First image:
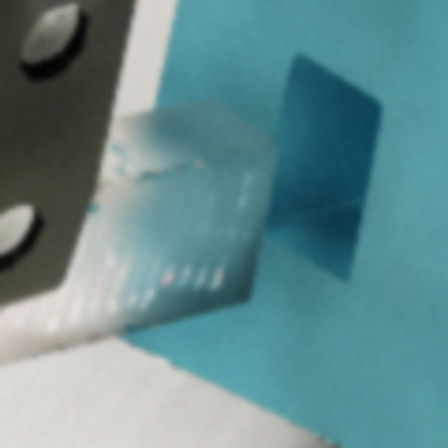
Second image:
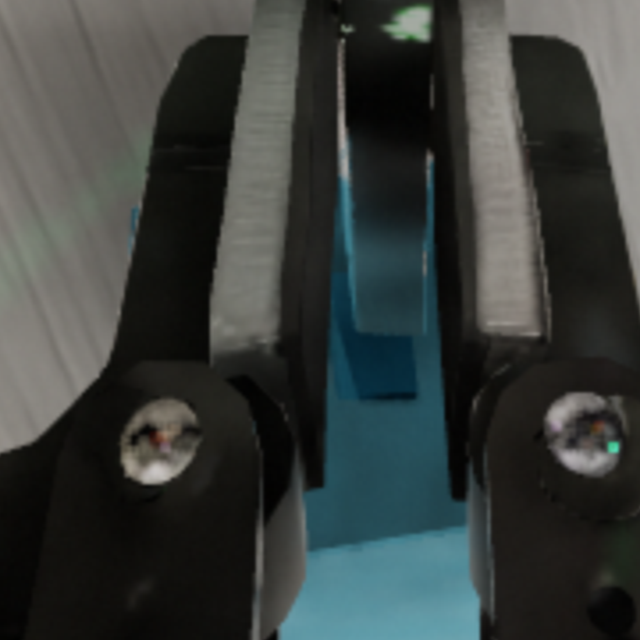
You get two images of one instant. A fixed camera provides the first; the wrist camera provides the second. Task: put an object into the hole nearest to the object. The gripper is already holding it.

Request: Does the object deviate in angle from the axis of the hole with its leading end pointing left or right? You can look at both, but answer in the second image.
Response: Left
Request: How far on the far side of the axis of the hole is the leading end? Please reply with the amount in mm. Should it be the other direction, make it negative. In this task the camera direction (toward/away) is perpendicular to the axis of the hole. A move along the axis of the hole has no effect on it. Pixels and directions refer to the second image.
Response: +2.3
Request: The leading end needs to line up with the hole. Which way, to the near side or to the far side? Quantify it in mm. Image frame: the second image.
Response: Near side, 2.3 mm
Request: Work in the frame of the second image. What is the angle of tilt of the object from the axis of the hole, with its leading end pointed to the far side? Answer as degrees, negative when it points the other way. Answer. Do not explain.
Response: -1
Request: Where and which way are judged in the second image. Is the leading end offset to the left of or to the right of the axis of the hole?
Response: Right
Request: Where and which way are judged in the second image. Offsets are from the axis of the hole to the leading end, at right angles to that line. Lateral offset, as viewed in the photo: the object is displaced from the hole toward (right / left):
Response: Right
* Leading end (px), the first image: [233, 198]
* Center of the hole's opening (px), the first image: [321, 167]
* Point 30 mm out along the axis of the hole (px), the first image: [81, 220]
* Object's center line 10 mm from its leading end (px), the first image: [143, 216]
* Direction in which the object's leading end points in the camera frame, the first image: [0.65, -0.09, 0.75]
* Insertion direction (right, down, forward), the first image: [0.57, -0.09, 0.82]
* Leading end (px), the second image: [384, 279]
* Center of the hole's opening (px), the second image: [369, 334]
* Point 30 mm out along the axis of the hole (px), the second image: [335, 202]
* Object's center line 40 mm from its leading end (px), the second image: [379, 60]
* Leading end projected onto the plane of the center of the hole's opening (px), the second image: [390, 308]
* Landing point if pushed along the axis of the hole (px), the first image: [286, 186]
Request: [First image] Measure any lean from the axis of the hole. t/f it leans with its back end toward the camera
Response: false
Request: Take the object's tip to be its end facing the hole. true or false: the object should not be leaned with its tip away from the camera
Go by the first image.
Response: false
